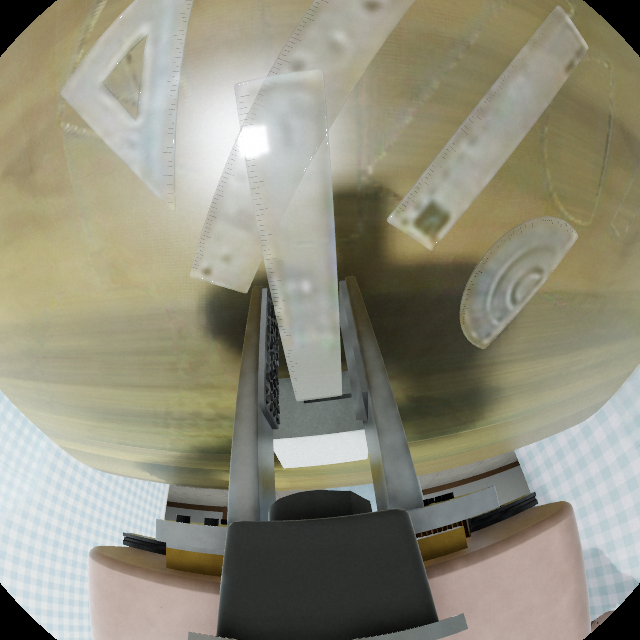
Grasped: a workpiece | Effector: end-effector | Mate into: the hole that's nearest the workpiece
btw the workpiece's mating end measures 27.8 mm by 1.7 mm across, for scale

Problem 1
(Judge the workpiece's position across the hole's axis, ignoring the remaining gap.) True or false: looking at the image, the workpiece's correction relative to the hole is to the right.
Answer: True
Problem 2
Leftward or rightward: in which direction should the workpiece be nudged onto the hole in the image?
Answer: Rightward
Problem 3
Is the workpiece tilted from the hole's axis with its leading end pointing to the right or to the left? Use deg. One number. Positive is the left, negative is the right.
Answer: 0.6
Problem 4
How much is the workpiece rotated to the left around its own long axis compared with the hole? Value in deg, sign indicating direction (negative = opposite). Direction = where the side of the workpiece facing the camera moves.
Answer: -0.1
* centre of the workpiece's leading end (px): (319, 398)
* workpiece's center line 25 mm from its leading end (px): (315, 372)
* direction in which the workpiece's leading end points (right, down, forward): [0.08, 0.76, 0.65]
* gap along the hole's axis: 1.5 mm
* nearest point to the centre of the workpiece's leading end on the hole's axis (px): (327, 397)
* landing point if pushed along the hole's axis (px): (319, 399)
